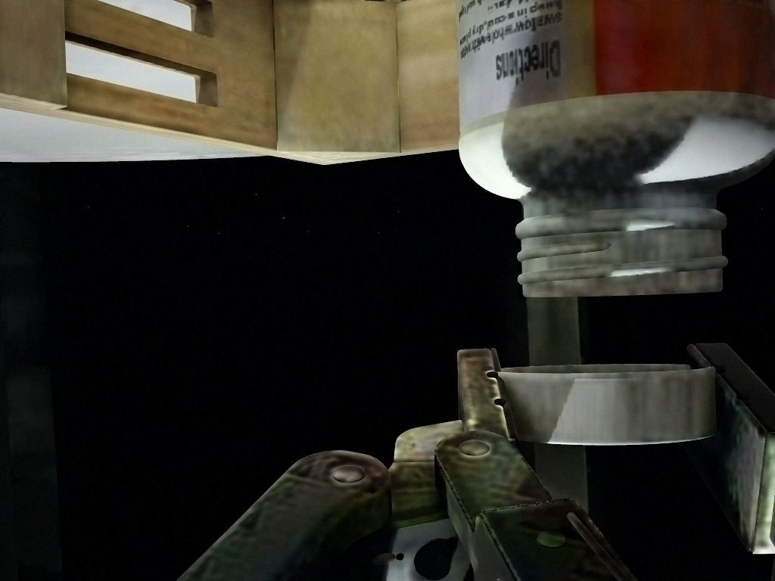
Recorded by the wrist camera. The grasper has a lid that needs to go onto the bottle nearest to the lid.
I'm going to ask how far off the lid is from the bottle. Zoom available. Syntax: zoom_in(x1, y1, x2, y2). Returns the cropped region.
zoom_in(385, 150, 775, 540)
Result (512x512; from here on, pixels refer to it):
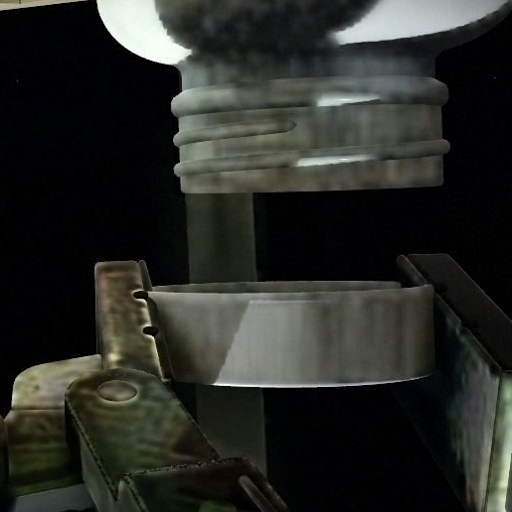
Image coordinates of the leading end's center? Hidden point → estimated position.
(280, 286)
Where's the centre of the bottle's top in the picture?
(308, 188)
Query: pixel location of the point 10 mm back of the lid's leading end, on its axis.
(283, 359)
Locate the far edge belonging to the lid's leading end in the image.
(281, 281)
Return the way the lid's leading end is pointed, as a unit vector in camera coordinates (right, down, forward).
[-0.03, -1.00, 0.05]
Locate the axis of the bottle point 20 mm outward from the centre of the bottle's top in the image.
(313, 333)
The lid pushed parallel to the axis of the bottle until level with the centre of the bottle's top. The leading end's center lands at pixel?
(277, 189)
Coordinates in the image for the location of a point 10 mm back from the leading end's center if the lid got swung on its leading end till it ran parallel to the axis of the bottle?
(282, 358)
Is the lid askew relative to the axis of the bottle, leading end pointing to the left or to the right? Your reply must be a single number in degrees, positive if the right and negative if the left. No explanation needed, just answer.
0
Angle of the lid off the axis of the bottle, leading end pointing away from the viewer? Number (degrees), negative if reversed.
3
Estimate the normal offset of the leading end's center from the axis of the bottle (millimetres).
4 mm
